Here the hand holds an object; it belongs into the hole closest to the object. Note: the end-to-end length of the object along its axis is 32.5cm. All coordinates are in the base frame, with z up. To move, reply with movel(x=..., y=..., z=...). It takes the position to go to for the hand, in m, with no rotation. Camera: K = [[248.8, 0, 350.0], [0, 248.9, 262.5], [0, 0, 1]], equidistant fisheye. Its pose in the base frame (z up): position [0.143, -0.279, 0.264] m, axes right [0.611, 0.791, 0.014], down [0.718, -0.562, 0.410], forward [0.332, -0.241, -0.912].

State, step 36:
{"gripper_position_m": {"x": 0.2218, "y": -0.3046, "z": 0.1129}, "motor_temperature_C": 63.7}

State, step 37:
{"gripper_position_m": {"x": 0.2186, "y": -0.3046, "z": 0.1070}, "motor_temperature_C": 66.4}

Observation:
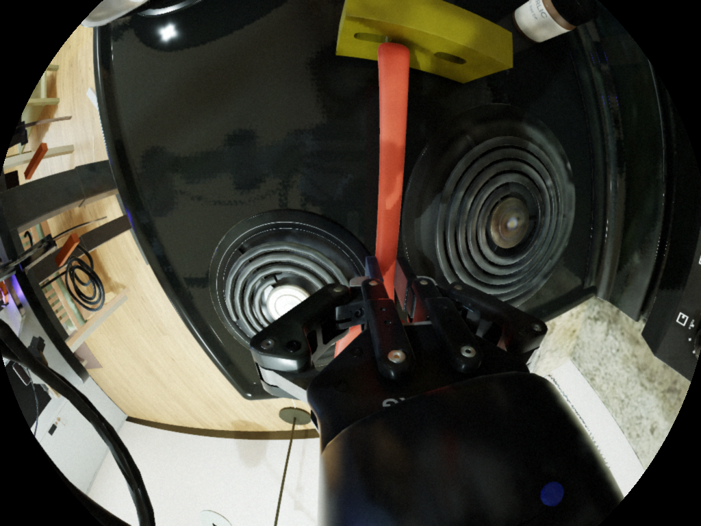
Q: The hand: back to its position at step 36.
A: movel(x=0.2218, y=-0.3046, z=0.1129)
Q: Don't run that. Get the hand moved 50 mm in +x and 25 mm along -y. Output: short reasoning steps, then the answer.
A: Now at {"x": 0.2186, "y": -0.3046, "z": 0.1070}
Move by {"x": 0.0500, "y": -0.0250, "z": 0.0000}
x: 0.2186 + 0.0500 = 0.2686
y: -0.3046 - 0.0250 = -0.3296
z: 0.1070 + 0.0000 = 0.1070
Answer: movel(x=0.2686, y=-0.3296, z=0.1070)
